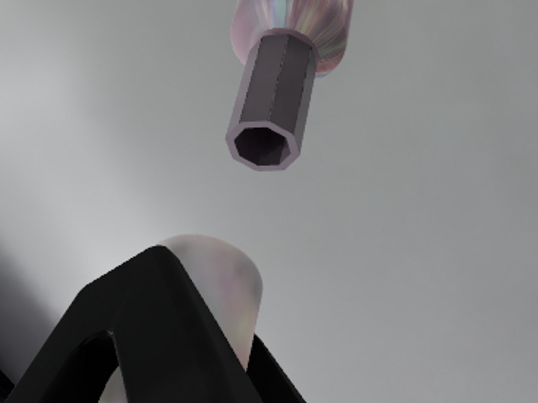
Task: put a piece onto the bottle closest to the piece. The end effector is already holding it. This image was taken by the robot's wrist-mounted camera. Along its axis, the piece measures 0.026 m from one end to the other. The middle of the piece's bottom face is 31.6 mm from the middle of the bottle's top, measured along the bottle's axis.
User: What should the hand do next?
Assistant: Tilt the piece's tail end 3 degrees away from the camera, pivoting on its leading end. Move the piece 3.9 mm right and 6.9 mm away from the camera. Then push it straight on.
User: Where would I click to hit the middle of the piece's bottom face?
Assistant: (205, 270)
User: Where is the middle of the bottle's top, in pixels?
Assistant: (262, 146)
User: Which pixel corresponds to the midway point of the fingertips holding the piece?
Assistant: (171, 312)
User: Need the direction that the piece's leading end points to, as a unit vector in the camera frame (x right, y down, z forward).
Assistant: [0.23, -0.67, 0.71]
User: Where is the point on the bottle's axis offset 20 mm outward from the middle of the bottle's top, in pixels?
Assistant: (240, 240)
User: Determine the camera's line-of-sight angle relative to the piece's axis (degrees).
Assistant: 53
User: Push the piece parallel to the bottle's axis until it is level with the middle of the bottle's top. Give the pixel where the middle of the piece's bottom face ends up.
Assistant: (246, 113)
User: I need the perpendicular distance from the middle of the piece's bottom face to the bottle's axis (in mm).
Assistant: 7.9
